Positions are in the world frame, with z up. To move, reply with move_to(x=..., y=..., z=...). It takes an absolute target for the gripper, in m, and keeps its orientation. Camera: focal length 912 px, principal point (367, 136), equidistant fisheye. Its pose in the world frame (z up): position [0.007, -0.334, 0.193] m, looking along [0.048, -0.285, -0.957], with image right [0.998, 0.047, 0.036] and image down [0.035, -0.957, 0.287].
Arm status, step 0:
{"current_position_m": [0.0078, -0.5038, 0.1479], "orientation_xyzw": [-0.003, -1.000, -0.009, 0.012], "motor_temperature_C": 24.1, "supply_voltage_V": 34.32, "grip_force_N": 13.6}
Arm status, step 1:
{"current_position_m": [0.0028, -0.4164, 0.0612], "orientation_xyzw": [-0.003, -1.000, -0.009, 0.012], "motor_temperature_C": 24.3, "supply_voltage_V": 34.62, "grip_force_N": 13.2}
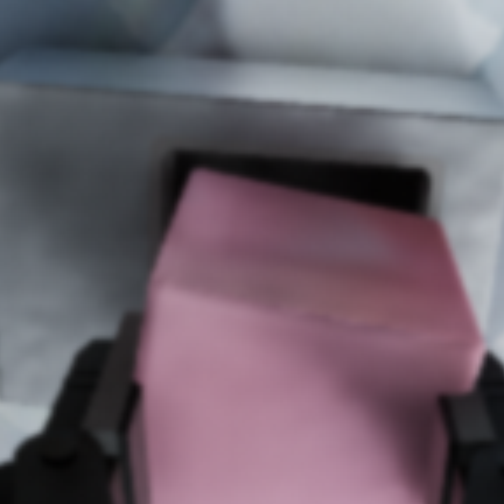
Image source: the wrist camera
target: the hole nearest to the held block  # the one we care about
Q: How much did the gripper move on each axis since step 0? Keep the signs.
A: [-0.0050, 0.0874, -0.0867]

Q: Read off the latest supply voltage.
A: 34.62 V
